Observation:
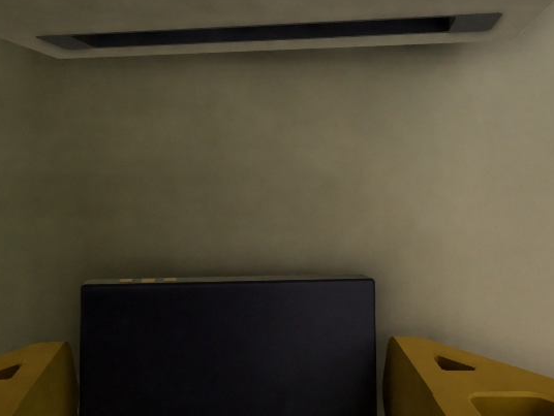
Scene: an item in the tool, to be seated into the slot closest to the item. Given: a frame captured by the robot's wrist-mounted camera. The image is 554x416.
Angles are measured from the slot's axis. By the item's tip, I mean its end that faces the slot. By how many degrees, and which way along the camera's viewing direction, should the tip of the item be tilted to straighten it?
2.3° toward the camera
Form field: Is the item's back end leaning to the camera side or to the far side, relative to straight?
The back end leans 2.3° to the camera side.
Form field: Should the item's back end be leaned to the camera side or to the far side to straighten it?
The back end should be leaned 2.3° to the far side.
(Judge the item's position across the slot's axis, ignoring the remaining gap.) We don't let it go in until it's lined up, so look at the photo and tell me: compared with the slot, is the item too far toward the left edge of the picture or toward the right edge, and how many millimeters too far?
Toward the left edge, 3.1 mm
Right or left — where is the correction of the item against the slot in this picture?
Right
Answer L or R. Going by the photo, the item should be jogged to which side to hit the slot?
R
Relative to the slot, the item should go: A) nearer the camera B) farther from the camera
A
